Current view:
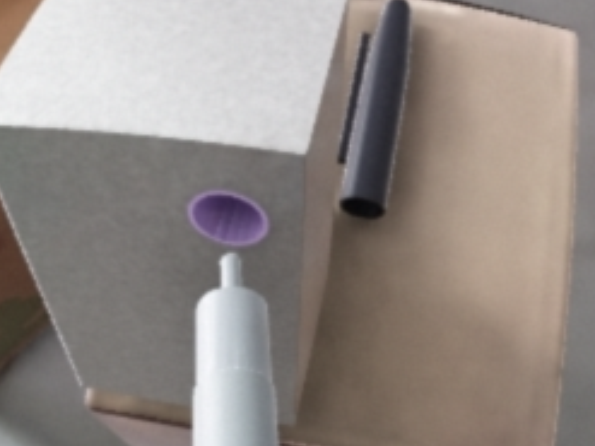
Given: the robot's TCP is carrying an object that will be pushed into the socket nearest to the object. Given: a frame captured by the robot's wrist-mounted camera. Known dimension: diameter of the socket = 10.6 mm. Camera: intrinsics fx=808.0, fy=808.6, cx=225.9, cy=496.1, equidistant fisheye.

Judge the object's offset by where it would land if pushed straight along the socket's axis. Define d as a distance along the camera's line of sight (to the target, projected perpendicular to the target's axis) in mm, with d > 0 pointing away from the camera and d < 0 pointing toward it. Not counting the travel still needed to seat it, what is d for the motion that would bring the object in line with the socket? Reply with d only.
4.4

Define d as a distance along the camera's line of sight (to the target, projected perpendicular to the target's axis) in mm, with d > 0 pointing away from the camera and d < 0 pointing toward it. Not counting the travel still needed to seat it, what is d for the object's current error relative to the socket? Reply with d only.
-4.4

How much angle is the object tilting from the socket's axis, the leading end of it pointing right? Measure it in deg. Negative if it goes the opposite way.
-13.0

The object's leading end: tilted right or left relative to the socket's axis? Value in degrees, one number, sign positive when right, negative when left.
-13.0

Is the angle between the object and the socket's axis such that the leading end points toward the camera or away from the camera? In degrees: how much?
Away, 8.5 deg

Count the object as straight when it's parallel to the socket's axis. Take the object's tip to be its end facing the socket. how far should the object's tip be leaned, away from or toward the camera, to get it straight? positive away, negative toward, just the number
-8.5°
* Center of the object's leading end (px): [230, 255]
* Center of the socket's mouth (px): [227, 219]
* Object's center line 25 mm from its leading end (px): [235, 412]
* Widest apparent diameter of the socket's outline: 73 px
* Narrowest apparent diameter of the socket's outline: 45 px
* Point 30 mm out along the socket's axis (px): [173, 396]
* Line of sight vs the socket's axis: 51.3 deg
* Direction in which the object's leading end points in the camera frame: [-0.02, -0.90, 0.44]
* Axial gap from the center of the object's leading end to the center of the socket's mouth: 9.5 mm
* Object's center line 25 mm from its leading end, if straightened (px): [183, 417]
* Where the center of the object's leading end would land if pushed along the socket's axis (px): [246, 204]
